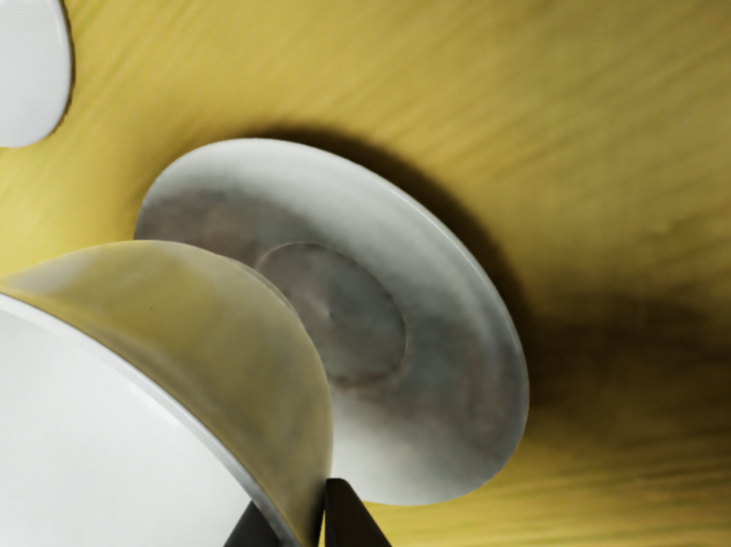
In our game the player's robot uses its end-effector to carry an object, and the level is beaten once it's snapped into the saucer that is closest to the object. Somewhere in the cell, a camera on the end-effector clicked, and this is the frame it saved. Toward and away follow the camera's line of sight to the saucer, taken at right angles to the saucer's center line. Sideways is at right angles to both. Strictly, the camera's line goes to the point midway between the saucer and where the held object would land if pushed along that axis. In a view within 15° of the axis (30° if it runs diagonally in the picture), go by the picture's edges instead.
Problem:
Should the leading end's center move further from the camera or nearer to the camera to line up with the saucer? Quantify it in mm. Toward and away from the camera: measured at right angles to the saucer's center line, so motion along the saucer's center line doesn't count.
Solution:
1 mm further
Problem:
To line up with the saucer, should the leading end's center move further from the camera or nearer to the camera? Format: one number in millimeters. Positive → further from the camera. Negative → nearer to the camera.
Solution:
1
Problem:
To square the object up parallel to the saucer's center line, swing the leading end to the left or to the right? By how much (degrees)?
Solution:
3° right
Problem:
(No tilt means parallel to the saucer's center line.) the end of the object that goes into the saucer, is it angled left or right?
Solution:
left
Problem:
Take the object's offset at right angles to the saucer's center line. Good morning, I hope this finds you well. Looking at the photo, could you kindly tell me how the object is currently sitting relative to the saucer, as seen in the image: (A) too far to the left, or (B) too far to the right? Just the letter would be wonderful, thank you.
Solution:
A
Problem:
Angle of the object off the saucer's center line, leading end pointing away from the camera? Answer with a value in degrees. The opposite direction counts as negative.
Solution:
5
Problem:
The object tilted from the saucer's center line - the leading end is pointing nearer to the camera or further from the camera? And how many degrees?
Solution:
5° further
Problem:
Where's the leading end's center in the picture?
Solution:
(227, 330)
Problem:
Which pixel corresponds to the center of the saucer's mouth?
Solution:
(303, 343)
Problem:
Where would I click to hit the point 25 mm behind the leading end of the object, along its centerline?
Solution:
(157, 413)
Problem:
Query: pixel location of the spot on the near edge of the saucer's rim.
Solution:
(417, 226)
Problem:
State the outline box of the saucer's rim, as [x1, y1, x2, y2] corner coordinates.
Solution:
[143, 157, 507, 494]
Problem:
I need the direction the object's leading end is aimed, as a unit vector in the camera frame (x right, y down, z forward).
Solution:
[0.42, -0.50, 0.76]
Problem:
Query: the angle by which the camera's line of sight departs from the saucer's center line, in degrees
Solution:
50
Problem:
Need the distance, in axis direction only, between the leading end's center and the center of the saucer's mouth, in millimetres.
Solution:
11
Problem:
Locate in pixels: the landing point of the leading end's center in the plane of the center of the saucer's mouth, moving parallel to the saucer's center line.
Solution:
(256, 300)
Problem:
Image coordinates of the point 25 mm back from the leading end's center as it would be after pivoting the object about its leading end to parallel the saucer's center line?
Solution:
(148, 414)
